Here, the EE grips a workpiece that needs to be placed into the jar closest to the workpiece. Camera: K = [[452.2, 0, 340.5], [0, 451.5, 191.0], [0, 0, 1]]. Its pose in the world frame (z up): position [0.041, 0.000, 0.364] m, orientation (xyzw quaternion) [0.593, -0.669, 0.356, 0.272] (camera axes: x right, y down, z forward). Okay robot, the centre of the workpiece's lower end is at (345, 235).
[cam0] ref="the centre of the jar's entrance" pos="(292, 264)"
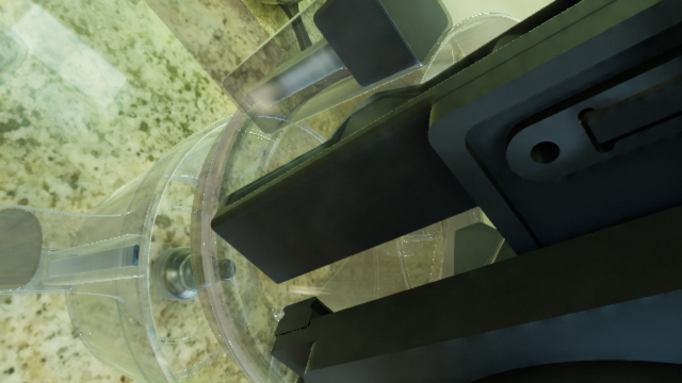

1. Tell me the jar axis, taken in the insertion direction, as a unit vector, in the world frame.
[0.00, 0.00, -1.00]

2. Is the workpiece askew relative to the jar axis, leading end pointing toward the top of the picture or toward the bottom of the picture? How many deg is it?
1 deg up

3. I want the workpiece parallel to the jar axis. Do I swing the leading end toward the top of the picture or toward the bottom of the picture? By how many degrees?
1 deg down

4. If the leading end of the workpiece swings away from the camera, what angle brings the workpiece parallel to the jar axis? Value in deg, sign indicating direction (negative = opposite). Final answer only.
-12

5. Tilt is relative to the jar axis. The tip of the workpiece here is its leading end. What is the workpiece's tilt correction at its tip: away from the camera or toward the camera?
The tip needs 12° toward the camera.

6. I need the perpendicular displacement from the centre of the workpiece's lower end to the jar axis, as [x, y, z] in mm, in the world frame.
[-14.6, 0.8, 0.0]
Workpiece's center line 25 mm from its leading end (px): (375, 232)
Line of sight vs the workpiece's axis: 41 deg
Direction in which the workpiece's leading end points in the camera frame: [-0.64, 0.13, 0.76]

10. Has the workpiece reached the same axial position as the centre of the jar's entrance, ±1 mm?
No
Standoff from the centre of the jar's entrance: 46.6 mm
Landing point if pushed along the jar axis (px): (289, 242)
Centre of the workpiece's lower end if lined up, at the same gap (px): (348, 260)
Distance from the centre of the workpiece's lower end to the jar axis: 14.6 mm
